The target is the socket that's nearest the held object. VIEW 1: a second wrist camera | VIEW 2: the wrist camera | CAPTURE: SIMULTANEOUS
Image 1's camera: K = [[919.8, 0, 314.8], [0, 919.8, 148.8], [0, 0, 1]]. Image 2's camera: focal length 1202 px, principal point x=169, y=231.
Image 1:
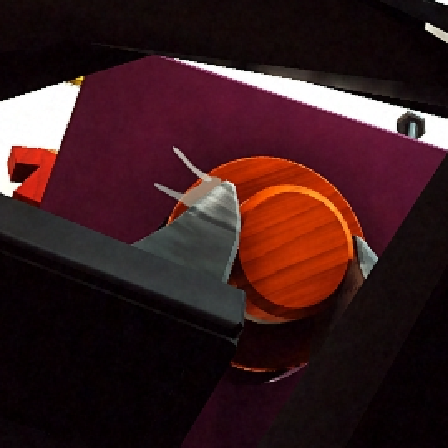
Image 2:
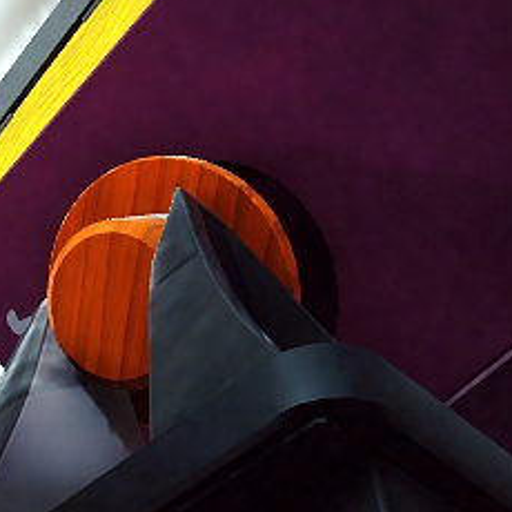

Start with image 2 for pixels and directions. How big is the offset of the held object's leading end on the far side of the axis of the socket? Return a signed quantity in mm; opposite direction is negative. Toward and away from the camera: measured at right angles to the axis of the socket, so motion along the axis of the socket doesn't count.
0.3

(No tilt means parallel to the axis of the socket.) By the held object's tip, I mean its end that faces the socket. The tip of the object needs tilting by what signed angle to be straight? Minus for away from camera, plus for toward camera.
+4°

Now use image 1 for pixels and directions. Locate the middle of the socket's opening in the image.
x=247, y=279

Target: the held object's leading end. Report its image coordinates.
x=264, y=262

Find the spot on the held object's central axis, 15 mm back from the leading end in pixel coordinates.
x=292, y=250

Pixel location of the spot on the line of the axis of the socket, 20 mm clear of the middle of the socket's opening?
x=274, y=260

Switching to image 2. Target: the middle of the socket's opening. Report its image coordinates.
x=215, y=292

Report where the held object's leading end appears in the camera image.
x=174, y=292

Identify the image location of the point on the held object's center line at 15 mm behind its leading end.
x=117, y=305

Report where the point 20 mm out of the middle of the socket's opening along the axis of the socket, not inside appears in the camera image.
x=138, y=313

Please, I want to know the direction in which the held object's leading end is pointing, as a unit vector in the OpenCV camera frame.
[0.46, -0.06, 0.89]

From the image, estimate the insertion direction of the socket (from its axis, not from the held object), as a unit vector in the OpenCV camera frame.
[0.51, -0.09, 0.85]

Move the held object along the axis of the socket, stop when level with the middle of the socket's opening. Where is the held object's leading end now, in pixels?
x=210, y=282

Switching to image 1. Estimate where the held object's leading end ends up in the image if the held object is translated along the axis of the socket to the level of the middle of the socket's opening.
x=251, y=272

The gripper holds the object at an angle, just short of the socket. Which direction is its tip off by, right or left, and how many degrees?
Left, 3 degrees

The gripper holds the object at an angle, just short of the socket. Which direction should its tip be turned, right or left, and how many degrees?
Right, 3 degrees
